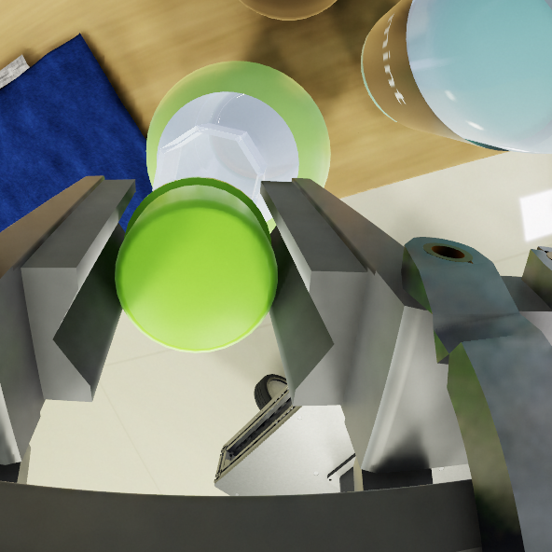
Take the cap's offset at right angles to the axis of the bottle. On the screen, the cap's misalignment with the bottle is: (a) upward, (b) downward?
(b) downward
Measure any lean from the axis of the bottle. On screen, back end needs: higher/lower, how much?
Lower, 3°
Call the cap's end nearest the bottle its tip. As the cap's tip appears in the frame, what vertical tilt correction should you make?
Tip tilted up
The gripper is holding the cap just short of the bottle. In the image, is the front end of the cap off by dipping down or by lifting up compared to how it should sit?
down
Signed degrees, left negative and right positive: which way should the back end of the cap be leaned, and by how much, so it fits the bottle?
-10°
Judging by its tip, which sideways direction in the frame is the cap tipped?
Left
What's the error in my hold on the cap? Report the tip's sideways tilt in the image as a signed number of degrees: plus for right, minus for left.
-10°
